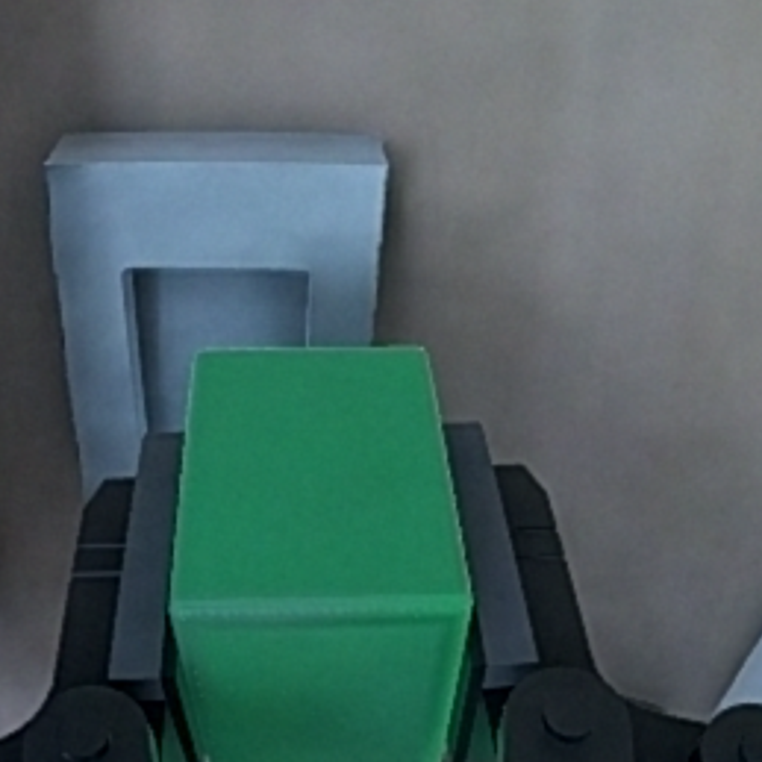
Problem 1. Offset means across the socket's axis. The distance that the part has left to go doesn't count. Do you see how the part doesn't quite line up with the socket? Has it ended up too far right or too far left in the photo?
It's ended up too far right.
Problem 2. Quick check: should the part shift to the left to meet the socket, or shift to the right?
It should shift to the left.
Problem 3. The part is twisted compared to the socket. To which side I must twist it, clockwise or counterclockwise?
Clockwise
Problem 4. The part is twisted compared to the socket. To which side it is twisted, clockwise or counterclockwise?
Counterclockwise
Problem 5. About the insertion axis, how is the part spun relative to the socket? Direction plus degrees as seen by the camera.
CCW 3°
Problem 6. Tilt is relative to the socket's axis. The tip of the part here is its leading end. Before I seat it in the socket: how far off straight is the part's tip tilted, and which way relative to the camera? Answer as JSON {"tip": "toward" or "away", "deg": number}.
{"tip": "toward", "deg": 6}
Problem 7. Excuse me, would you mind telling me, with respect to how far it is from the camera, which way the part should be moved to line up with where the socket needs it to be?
Farther from the camera
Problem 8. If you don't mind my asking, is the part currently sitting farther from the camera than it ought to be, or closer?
closer
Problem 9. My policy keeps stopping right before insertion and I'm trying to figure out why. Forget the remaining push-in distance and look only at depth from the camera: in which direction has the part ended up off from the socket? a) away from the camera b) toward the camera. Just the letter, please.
b
